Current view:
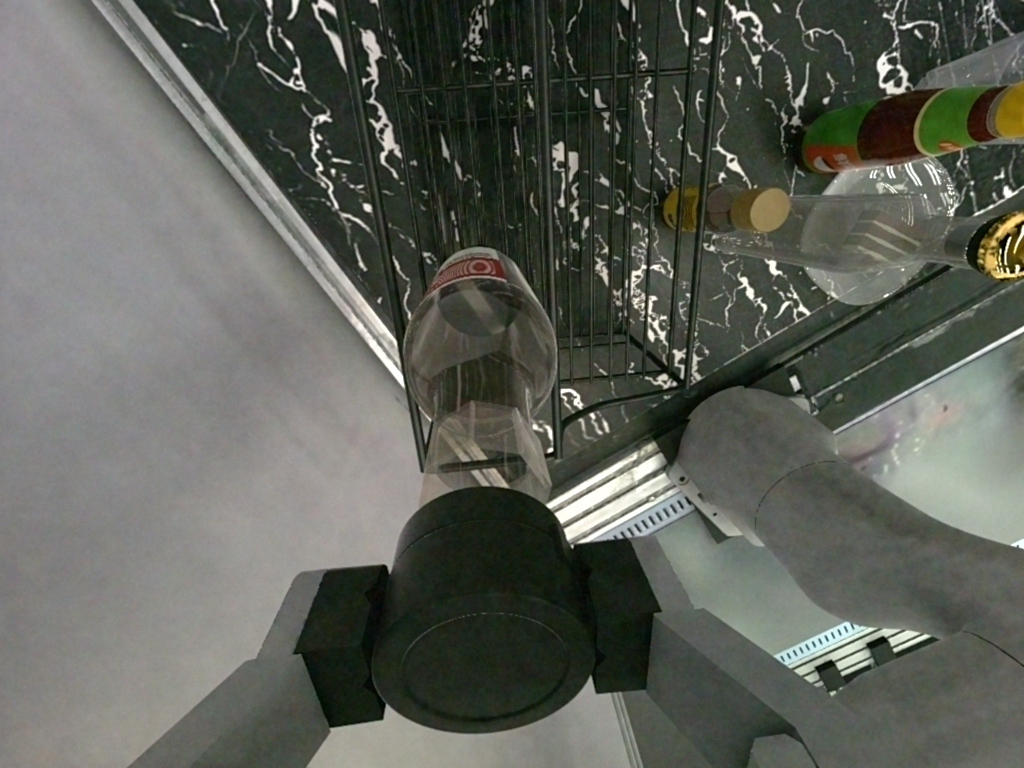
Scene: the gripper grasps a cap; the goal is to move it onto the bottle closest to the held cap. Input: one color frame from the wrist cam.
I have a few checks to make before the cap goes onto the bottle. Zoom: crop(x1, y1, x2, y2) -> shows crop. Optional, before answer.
crop(300, 350, 630, 680)
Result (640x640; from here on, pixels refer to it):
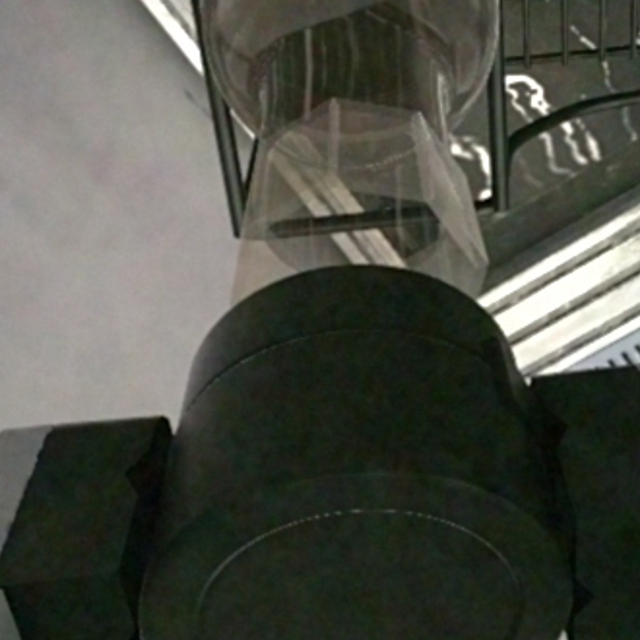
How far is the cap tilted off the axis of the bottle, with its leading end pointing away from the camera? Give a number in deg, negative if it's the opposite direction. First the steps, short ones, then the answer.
If it were straight, the cap would be seen about 43° from end-on
It's seen about 46° from end-on
Its back end leans 46 - 43 = 3° away from the camera, so its leading end points towards the camera
Answer: -3
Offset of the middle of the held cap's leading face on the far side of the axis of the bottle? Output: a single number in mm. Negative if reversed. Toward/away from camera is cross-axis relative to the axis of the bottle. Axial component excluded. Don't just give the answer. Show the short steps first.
Leading end at (354, 393), bottle at (357, 289)
Gap along the axis ≈ 10.8 mm
Pushed straight on, it lands at (353, 322)
Its miss has a component of 33.1 px away from the camera
Scale that way ≈ 7.29 px/mm
Offset = 33.1 / 7.29 = 4.5 mm
Answer: 4.5
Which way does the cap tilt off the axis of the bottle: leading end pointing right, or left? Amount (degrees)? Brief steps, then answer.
Leading end at (354, 393)
20 mm back along its center line: (359, 585)
If it were straight, that would be at (357, 578)
The difference has a component of 2.0 px right
At about 12.59 px/mm, that's 2.0 / 12.59 = 0.2 mm
Its back end leans asin(0.2 / 20) = 1° that way, so its leading end points left
Answer: Left, 1°
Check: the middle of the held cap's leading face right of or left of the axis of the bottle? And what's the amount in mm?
Left, 0.5 mm
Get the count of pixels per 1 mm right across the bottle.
9.0
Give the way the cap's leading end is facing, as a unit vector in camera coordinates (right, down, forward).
[-0.08, -0.42, 0.90]
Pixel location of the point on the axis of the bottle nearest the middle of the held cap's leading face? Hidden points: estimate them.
(359, 357)
